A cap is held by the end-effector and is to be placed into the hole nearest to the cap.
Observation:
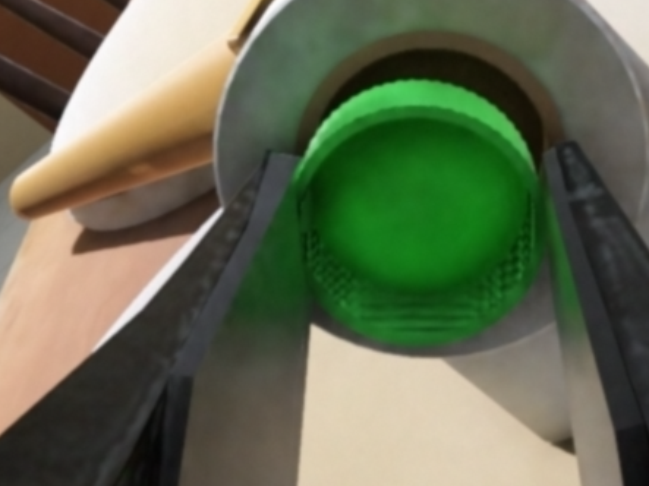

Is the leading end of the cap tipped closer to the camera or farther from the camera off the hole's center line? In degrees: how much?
1° closer
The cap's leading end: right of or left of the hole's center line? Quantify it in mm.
1.7 mm left
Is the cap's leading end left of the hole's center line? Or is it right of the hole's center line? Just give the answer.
left
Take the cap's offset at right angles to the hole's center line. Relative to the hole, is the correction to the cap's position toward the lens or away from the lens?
Toward the lens
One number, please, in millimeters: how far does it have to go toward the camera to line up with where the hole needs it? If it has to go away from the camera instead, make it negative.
+2.5 mm
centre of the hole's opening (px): [430, 162]
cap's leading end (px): [418, 188]
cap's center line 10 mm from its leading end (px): [417, 222]
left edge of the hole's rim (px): [312, 160]
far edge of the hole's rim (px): [429, 271]
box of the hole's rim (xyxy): [312, 47, 549, 271]
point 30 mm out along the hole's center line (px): [431, 267]
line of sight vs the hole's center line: 23°
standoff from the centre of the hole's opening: 3.3 mm
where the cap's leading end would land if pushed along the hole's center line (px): [418, 178]
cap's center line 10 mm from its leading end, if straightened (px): [417, 220]
